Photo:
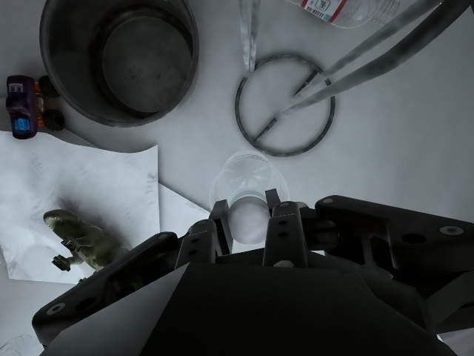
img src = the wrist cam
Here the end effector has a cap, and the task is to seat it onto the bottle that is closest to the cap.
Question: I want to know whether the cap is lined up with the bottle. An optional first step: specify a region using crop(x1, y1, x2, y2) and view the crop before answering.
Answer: crop(200, 160, 300, 260)
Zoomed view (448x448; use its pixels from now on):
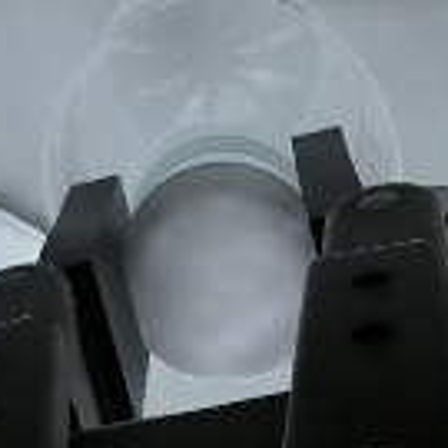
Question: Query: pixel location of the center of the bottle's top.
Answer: x=223, y=231
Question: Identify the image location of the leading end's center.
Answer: x=223, y=256
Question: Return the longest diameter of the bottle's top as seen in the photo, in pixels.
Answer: 195
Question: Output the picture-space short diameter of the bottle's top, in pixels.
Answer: 184
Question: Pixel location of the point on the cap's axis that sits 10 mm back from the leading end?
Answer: x=225, y=288
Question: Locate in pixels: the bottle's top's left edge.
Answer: x=126, y=238
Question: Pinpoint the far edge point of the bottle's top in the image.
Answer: x=231, y=324
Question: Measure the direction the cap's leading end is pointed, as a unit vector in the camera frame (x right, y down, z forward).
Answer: [0.03, -0.27, 0.96]
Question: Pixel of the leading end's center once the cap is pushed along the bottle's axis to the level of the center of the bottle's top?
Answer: x=222, y=234
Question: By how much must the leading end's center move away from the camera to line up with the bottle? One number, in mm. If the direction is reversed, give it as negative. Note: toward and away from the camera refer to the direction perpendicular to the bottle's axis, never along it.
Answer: 0
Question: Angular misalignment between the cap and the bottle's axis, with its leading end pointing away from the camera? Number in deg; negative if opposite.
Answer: -6.2
